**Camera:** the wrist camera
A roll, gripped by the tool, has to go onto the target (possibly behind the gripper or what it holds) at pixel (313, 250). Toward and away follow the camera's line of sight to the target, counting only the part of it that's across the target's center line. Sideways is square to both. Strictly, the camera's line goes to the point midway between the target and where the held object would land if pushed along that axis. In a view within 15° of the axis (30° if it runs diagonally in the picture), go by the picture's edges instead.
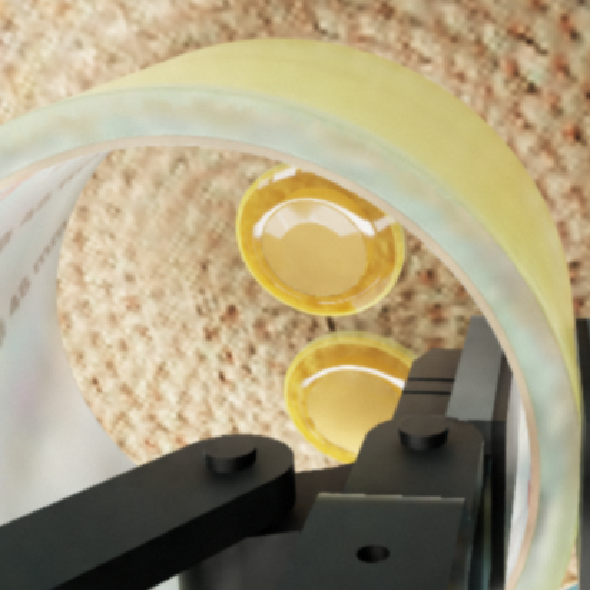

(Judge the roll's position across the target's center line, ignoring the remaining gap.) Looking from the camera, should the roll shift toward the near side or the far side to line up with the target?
Near side
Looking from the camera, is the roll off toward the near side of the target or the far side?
Far side
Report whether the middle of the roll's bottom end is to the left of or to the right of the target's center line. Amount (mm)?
right, 3.5 mm
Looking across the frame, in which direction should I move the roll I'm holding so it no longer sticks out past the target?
To the left.
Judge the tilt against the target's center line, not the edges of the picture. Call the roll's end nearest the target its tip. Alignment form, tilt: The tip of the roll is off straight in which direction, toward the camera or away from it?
The tip is off straight by 14° away from the camera.
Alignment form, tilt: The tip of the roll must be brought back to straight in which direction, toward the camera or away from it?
The tip must be brought back 14° toward the camera.
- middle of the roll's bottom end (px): (294, 319)
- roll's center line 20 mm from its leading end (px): (266, 365)
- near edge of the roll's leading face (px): (443, 87)
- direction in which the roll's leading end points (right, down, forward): [0.03, -0.29, 0.96]
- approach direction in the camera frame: [0.16, -0.47, 0.87]
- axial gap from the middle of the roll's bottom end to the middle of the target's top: 17.1 mm
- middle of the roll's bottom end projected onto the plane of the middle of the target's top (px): (326, 268)
